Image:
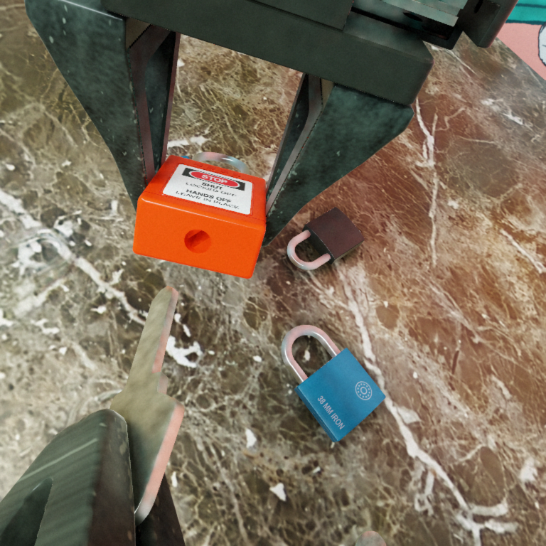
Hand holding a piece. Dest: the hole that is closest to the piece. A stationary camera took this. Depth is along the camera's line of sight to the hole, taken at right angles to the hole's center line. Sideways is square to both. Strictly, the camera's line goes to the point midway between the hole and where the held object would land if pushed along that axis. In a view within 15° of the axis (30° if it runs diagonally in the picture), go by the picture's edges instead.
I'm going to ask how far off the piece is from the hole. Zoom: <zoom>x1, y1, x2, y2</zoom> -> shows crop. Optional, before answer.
<zoom>60, 150, 300, 390</zoom>
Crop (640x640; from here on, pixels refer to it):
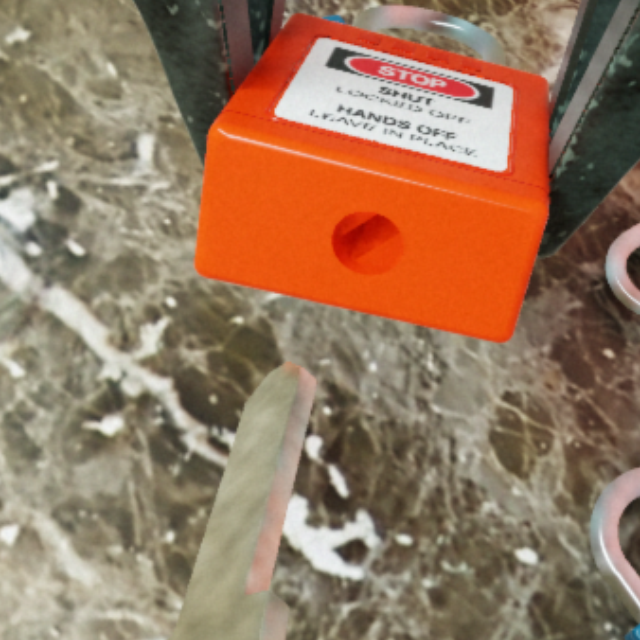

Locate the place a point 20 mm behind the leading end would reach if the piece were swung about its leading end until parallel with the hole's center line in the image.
(234, 517)

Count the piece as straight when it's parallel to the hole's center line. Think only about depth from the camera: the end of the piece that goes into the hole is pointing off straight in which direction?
Toward the camera

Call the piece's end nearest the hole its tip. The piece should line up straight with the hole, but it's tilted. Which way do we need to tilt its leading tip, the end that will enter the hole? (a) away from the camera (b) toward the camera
a

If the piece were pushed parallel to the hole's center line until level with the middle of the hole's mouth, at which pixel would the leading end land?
(336, 235)

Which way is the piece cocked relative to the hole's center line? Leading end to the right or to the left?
Left

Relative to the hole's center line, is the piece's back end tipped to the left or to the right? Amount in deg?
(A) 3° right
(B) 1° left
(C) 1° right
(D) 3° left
A

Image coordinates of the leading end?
(286, 373)

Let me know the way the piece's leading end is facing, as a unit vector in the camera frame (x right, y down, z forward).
[-0.04, -0.59, 0.81]

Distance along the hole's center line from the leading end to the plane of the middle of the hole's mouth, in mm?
28.3 mm

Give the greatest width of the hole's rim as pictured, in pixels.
73

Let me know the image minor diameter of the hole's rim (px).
63

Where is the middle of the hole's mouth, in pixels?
(368, 243)

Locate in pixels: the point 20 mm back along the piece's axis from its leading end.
(243, 531)

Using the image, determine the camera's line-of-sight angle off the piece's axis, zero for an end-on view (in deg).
40

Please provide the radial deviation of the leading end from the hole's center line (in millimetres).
3.7
